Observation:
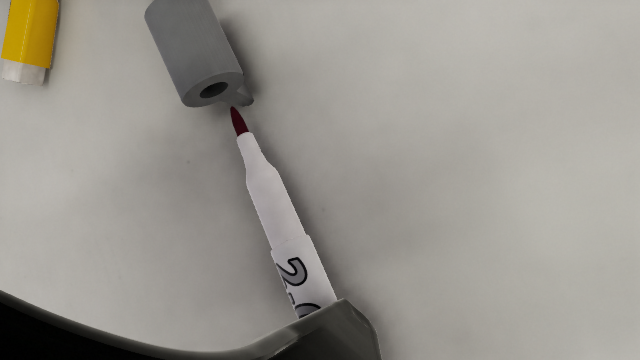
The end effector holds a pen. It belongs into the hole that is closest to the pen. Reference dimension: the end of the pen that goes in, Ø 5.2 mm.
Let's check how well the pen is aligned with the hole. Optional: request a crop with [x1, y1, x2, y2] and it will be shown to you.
[130, 40, 300, 210]
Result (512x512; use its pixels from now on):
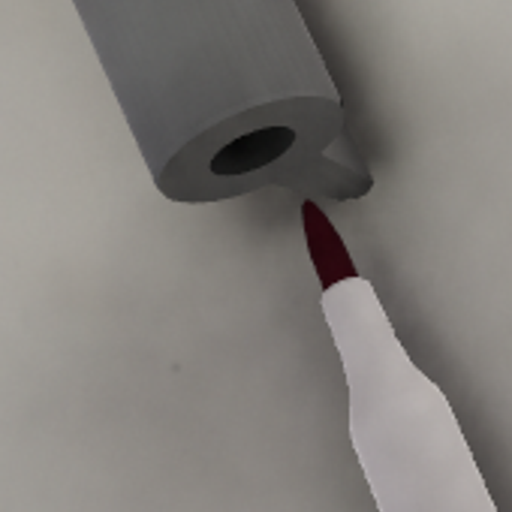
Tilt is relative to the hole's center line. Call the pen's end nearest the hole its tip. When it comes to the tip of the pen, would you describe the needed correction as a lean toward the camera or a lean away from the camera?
Toward
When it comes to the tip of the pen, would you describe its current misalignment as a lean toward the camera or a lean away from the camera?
Away
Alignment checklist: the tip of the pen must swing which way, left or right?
left
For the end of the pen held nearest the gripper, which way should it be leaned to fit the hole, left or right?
right
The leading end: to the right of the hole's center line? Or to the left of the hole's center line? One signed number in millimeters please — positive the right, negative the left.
+2.4
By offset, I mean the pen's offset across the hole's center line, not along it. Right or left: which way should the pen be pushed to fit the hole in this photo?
It should be pushed to the left.
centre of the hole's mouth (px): (252, 151)
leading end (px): (305, 200)
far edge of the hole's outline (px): (260, 167)
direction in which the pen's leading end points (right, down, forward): [-0.40, -0.88, 0.25]
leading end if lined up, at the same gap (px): (279, 209)
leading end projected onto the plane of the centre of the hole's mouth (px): (279, 142)
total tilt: 4°
